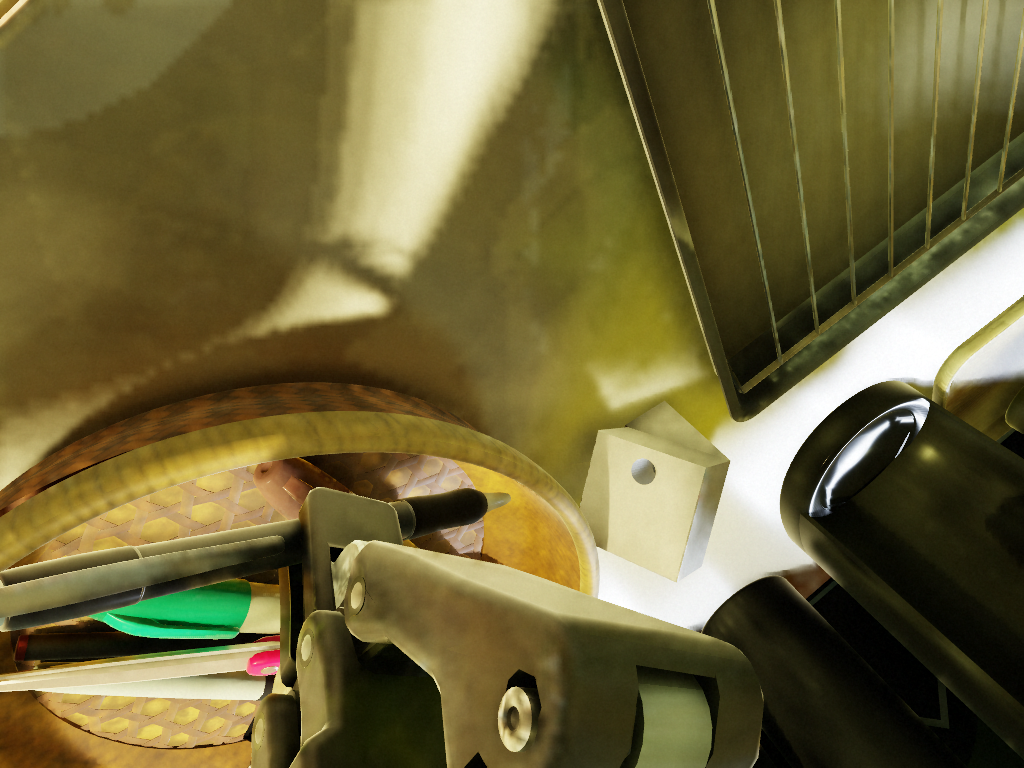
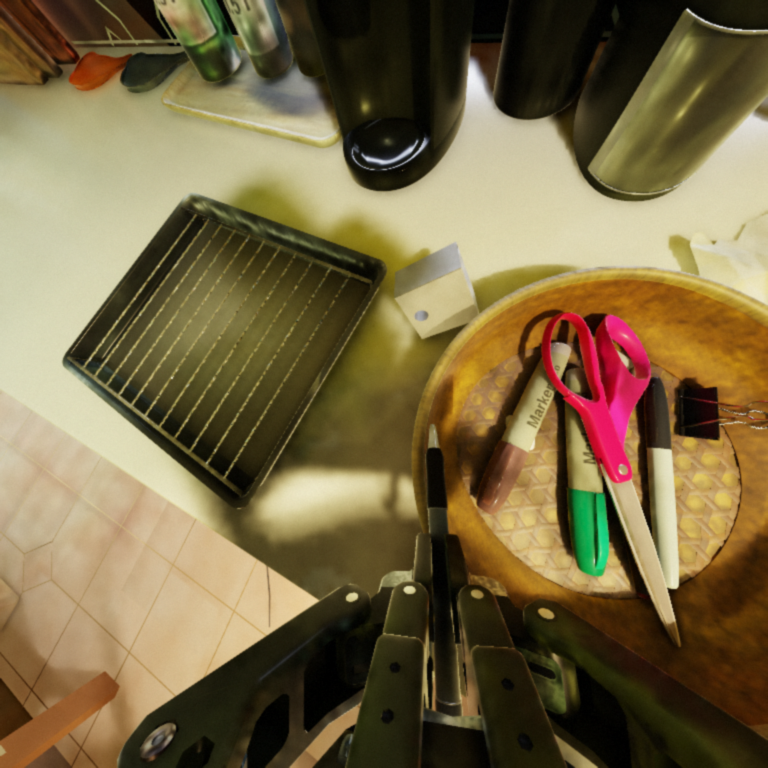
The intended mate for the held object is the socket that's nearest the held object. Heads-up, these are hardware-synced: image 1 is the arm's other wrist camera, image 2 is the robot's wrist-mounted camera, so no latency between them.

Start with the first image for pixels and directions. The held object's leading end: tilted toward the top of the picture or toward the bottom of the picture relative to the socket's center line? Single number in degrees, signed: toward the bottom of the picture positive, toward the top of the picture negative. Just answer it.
1
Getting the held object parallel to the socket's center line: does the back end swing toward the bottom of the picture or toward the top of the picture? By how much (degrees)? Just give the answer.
down, 1°
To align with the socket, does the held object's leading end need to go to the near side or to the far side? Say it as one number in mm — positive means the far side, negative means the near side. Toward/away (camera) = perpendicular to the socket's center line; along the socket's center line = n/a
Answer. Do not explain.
-6.0
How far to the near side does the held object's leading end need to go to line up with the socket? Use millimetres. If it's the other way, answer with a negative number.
6.0
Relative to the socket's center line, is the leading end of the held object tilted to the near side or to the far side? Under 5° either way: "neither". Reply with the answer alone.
neither
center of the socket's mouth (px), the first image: [643, 471]
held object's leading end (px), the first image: [507, 497]
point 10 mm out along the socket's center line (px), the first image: [633, 473]
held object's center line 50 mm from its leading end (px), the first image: [395, 520]
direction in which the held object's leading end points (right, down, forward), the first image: [0.58, 0.02, 0.81]
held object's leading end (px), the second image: [432, 424]
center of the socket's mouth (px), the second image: [421, 315]
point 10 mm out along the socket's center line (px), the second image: [421, 324]
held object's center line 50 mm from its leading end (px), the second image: [437, 512]
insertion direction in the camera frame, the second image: [0.04, -0.84, 0.54]
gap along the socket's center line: 93.0 mm
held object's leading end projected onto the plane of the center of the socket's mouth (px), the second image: [425, 320]
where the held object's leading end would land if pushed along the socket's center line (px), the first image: [629, 469]
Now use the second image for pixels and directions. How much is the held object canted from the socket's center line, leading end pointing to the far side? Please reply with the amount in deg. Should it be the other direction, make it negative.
-1
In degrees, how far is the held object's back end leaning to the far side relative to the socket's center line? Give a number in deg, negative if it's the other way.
1
